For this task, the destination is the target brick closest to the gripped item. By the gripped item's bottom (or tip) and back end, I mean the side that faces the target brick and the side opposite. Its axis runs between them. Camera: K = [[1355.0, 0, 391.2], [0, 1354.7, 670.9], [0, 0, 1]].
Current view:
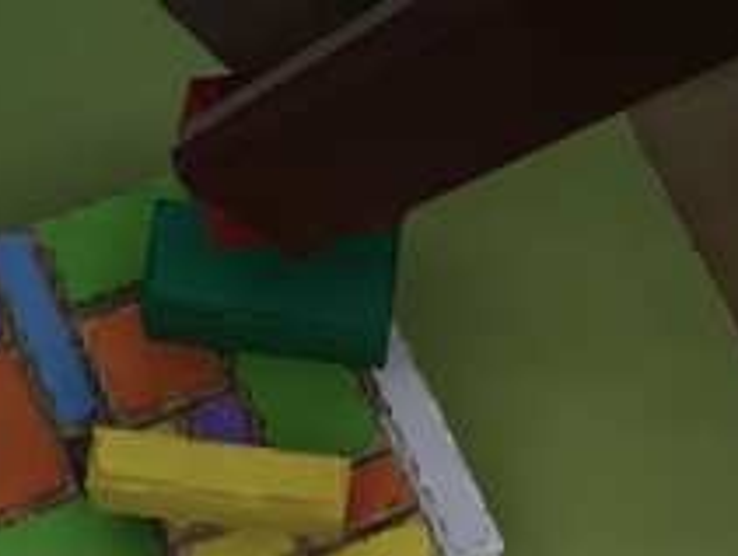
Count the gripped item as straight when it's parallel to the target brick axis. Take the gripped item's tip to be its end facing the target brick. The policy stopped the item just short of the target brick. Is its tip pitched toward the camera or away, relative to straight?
Its tip is pitched toward the camera.
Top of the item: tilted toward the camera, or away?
Away
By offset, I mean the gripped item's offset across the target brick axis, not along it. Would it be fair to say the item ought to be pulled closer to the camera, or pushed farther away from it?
pulled
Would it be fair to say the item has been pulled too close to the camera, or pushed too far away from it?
pushed
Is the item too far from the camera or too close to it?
Too far from the camera, by 5.2 mm.
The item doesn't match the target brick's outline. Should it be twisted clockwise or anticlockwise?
clockwise
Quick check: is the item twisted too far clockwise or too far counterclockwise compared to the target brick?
counterclockwise
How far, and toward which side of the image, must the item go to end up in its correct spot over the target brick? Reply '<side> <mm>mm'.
left 2.5mm
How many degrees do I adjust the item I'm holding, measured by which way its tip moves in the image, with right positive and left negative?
14.6°
